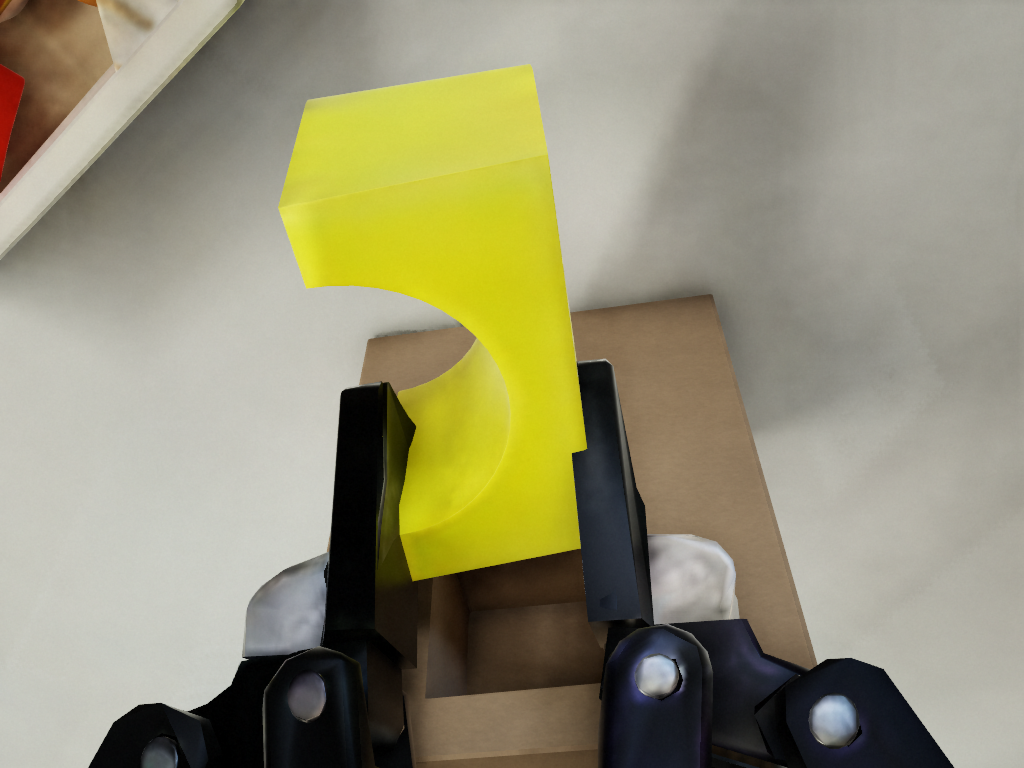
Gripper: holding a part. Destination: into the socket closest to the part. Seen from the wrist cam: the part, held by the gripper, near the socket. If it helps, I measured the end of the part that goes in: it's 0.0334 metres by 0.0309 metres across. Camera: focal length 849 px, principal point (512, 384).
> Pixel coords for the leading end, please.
(504, 485)
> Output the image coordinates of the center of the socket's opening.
(521, 595)
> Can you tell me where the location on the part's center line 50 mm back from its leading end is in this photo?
(442, 207)
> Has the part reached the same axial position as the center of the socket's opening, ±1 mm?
no
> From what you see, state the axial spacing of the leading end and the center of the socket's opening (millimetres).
17.9 mm
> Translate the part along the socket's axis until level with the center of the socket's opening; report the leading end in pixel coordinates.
(521, 550)
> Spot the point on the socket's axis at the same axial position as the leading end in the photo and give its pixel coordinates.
(502, 531)
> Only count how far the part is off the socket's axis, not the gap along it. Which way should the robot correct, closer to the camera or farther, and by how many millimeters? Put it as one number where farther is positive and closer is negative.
-9.0 mm
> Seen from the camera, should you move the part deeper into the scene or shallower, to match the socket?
Shallower
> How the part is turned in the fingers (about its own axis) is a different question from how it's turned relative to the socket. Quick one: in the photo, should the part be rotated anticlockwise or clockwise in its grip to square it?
It should be rotated clockwise in its grip.
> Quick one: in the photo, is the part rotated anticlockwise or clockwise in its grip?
It's rotated anticlockwise in its grip.
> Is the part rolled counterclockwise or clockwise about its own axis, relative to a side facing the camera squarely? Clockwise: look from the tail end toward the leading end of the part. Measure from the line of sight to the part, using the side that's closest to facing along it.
clockwise
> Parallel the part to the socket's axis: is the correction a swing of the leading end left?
no
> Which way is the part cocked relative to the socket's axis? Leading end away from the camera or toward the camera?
toward
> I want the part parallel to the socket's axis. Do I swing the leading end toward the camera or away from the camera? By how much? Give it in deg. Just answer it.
away, 5 deg
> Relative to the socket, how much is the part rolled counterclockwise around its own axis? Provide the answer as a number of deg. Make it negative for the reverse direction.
6
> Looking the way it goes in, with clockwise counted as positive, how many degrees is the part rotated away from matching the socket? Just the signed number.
-6
